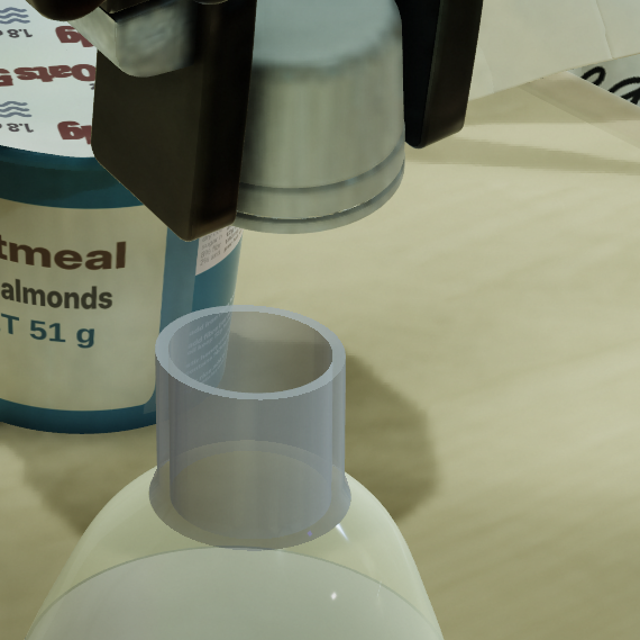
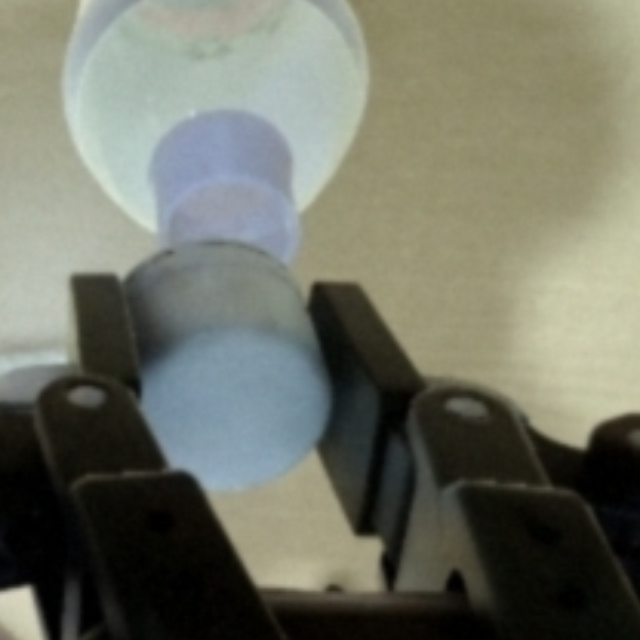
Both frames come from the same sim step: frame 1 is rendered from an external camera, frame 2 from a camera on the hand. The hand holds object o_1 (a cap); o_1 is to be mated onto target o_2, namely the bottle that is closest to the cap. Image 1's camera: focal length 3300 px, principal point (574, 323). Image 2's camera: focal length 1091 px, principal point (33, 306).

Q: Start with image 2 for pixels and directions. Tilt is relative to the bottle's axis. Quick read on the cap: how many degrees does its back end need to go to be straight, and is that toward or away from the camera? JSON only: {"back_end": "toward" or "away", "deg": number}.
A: {"back_end": "away", "deg": 4.2}

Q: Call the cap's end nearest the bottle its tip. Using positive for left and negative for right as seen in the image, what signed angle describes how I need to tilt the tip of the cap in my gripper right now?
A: -5.8°

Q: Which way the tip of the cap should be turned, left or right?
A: It should be turned to the right.

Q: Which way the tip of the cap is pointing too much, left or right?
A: It points too much to the left.

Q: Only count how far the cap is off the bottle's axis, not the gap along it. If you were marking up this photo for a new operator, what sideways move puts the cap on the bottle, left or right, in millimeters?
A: Right, 5.3 mm

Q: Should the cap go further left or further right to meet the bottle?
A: right

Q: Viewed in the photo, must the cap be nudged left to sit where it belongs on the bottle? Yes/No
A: No
